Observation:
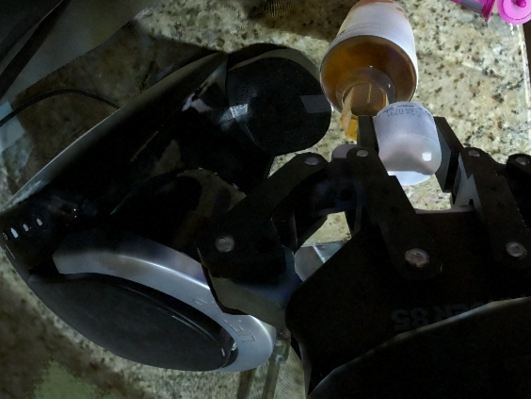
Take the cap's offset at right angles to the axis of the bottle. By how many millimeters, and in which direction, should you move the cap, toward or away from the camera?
5 mm away from the camera
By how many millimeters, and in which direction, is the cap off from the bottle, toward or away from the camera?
5 mm toward the camera
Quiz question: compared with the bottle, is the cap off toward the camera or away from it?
Toward it
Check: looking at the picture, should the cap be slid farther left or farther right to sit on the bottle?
Farther left
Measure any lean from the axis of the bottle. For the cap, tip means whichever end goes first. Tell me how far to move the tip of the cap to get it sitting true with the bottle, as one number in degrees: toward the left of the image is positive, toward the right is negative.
-3°
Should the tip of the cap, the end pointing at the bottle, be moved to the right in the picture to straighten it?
Yes
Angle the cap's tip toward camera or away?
away
